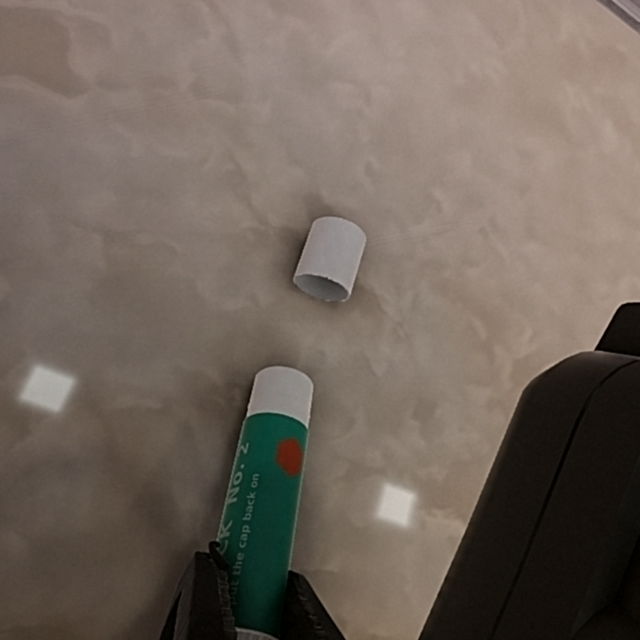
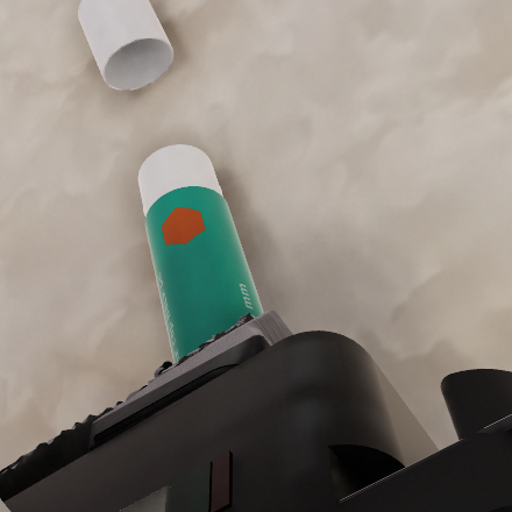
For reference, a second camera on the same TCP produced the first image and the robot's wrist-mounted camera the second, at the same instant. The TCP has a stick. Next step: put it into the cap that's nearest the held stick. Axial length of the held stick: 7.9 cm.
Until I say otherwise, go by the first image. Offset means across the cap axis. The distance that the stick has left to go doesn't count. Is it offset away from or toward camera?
Toward
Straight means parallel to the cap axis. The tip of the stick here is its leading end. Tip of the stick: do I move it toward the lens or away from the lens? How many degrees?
Toward the lens, 20°
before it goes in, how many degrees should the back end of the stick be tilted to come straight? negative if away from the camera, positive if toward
-20°
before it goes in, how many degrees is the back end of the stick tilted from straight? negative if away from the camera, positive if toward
+20°
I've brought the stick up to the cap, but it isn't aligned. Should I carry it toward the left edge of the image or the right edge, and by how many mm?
The right edge, 2 mm
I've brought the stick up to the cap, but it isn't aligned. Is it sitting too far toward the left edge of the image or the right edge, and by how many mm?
The left edge, 2 mm
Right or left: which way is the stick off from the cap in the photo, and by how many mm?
Left, 2 mm
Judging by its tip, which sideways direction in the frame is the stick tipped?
Left
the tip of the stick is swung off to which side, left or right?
left
